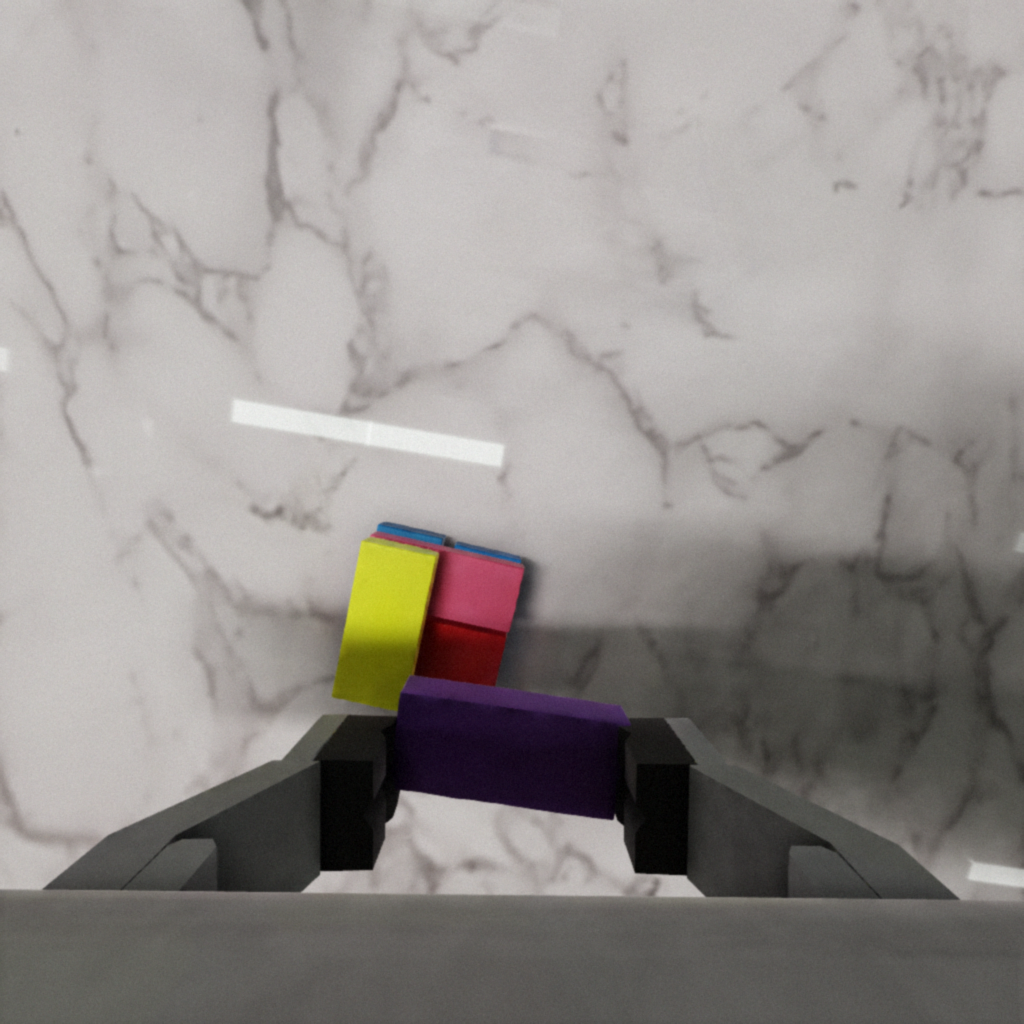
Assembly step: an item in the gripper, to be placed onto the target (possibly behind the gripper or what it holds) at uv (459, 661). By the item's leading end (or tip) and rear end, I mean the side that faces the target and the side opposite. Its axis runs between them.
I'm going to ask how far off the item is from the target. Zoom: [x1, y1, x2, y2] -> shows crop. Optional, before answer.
[350, 540, 680, 870]
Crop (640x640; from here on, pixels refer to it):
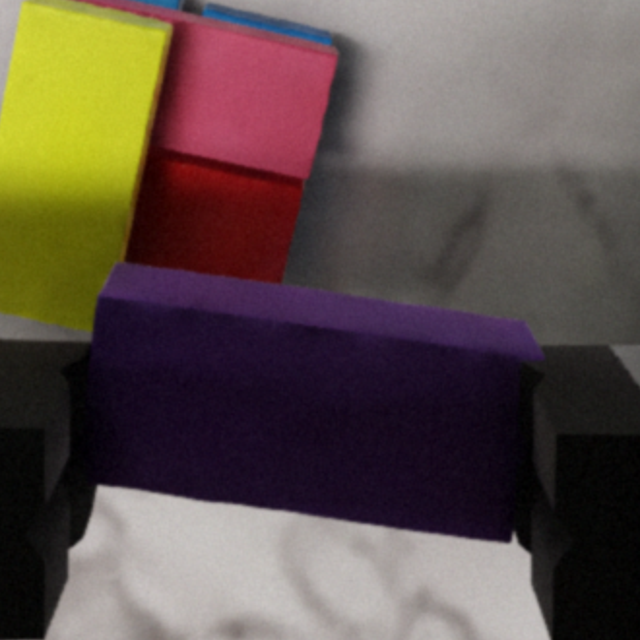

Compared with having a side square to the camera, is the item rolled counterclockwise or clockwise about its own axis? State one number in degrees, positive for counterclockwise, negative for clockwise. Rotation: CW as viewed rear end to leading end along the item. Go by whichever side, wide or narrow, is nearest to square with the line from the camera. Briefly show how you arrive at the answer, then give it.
Across its leading end, its midline runs from (101, 347) to (512, 406)
Square to the camera, that would run from (100, 375) to (515, 378)
So it's rolled about 8° clockwise
Answer: -8

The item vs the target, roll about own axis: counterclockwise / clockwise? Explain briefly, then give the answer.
Across its leading end, its midline runs from (101, 347) to (512, 406)
Matched to the target, that would run from (104, 333) to (508, 420)
So it's rolled about 4° counterclockwise
Answer: Counterclockwise

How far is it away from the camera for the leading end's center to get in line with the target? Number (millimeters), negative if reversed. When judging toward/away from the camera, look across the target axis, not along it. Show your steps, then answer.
Leading end at (307, 377), target at (211, 236)
Gap along the axis ≈ 32.5 mm
Pushed straight on, it lands at (306, 234)
Its miss has a component of 12.5 px towards the camera
Scale that way ≈ 6.68 px/mm
Offset = 12.5 / 6.68 = 1.9 mm
Answer: 1.9

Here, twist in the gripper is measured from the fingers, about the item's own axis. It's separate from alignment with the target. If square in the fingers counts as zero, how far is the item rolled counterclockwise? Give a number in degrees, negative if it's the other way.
-8

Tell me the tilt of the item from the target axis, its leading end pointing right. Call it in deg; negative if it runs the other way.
1

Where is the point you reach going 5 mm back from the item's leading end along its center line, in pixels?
(307, 409)

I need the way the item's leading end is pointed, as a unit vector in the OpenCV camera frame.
[0.00, -0.10, 0.99]
